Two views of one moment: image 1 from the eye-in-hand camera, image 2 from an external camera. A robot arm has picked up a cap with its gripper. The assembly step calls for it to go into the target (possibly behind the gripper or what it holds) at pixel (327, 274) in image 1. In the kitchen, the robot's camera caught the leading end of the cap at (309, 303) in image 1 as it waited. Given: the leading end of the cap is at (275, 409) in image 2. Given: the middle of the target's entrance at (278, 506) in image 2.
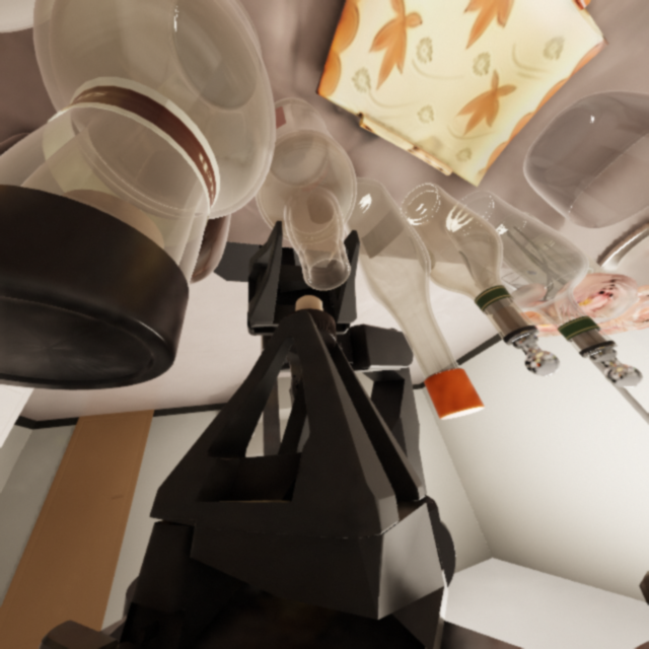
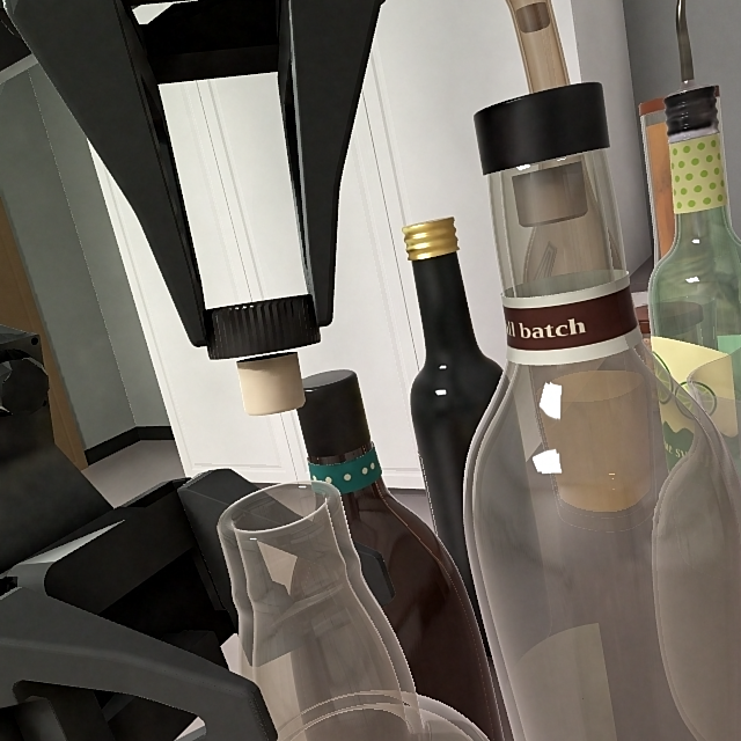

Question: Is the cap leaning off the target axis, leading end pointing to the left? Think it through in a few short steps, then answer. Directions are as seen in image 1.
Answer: Leading end at (309, 303)
10 mm back along its center line: (309, 317)
If it were straight, that would be at (311, 317)
The difference has a component of 2.2 px to the left
At about 1.79 px/mm, that's 2.2 / 1.79 = 1.2 mm
Its tail end leans asin(1.2 / 10) = 7° that way, so its leading end points to the right
Answer: No
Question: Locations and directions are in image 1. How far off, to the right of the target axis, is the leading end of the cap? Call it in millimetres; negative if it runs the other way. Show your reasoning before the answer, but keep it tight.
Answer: Leading end at (309, 303), target at (327, 274)
Gap along the axis ≈ 19.9 mm
Pushed straight in, it lands at (304, 279)
Its miss has a component of 23.1 px to the left
Scale that way ≈ 1.59 px/mm
Offset = 23.1 / 1.59 = 14.5 mm
Answer: -14.5
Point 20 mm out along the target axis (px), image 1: (333, 298)
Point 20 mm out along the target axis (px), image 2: (257, 428)
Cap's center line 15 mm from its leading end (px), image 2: (266, 350)
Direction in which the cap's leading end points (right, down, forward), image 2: [0.15, 0.98, 0.11]
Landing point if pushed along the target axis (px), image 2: (294, 481)
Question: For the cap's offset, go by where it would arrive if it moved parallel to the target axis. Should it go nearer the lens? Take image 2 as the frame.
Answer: Yes
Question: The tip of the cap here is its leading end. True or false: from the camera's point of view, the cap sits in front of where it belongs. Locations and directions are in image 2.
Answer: False
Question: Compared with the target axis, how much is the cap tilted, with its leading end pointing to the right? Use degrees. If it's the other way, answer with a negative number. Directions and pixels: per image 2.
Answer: -5
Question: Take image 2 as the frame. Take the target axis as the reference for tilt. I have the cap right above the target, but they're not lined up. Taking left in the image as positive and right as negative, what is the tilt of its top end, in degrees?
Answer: -5°
